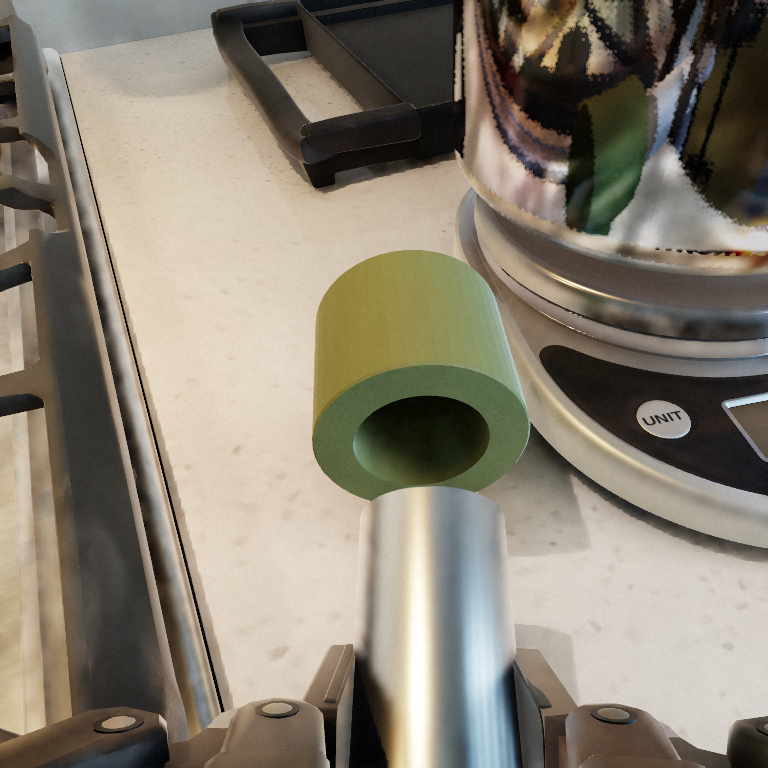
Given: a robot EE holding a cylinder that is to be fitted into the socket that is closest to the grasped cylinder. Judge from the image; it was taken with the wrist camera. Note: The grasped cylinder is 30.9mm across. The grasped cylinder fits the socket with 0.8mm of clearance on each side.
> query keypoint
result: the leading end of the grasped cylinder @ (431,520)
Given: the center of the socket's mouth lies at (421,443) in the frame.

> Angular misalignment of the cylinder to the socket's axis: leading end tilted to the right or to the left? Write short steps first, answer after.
Leading end at (431,520)
30 mm back along its center line: (434,666)
If it were straight, that would be at (449,658)
The difference has a component of 16.3 px to the left
At about 5.38 px/mm, that's 16.3 / 5.38 = 3.0 mm
Its tail end leans asin(3.0 / 30) = 6° that way, so its leading end points to the right
Answer: Right
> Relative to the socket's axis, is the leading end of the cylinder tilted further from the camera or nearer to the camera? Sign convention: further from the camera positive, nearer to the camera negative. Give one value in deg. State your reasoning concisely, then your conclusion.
If it were straight, the cylinder would be seen about 56° from end-on
It's seen about 64° from end-on
Its tail end leans 64 - 56 = 8° further from the camera, so its leading end points nearer to the camera
Answer: -8
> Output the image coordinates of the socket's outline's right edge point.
(489,435)
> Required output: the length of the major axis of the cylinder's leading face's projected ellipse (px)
144 px
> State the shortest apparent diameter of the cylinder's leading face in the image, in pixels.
64 px
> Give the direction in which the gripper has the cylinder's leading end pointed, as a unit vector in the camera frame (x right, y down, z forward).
[0.03, -0.79, 0.61]
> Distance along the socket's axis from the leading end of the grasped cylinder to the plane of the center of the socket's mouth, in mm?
21.5 mm
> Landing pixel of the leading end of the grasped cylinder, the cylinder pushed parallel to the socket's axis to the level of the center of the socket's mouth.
(422,444)
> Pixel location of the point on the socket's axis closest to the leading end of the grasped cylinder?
(431,519)
